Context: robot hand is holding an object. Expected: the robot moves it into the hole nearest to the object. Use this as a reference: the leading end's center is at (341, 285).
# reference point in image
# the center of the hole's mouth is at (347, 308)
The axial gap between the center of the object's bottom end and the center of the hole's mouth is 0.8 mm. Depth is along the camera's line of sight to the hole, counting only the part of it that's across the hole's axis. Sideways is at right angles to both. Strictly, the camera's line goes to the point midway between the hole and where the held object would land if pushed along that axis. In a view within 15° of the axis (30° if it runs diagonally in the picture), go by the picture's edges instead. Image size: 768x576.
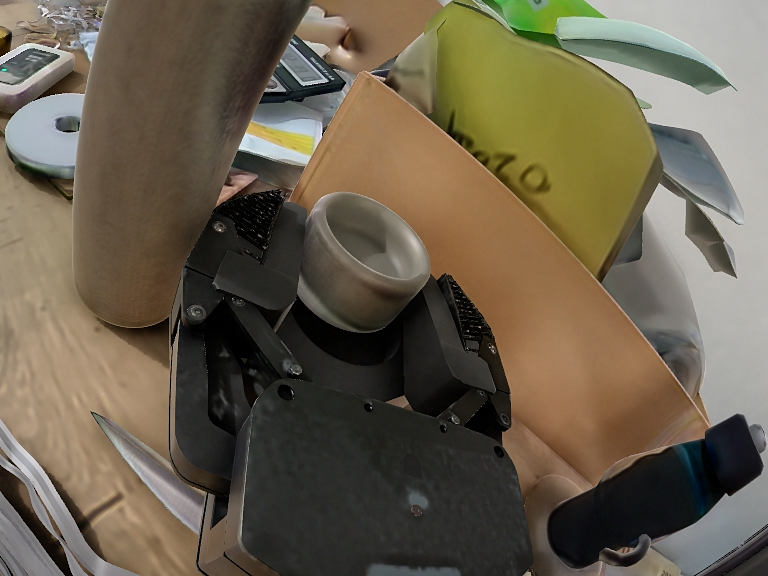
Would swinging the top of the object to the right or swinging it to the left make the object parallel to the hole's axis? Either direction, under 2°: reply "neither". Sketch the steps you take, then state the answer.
Leading end at (341, 285)
30 mm back along its center line: (371, 244)
If it were straight, that would be at (371, 244)
The difference has a component of 0.6 px to the left
At about 2.16 px/mm, that's 0.6 / 2.16 = 0.3 mm
Its top leans asin(0.3 / 30) = 1° that way, so its leading end points to the right
=> neither

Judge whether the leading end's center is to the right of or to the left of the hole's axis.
left

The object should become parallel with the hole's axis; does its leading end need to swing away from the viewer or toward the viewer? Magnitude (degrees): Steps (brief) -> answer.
If it were straight, the object would be seen about 51° from end-on
It's seen about 51° from end-on
Its top leans 51 - 51 = 0°
=> 0°

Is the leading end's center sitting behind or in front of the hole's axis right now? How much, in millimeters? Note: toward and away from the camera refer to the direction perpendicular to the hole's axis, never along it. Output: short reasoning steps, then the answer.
Leading end at (341, 285), hole at (347, 308)
Gap along the axis ≈ 0.8 mm
Pushed straight in, it lands at (340, 286)
Its miss has a component of 13.7 px away from the viewer
Scale that way ≈ 1.3 px/mm
Offset = 13.7 / 1.3 = 10.5 mm
=> behind, 10.5 mm

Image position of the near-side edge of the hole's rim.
(319, 348)

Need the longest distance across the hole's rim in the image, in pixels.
129 px

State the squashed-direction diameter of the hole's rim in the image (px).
85 px

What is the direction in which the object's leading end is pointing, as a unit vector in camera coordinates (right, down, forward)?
[-0.52, 0.63, 0.57]
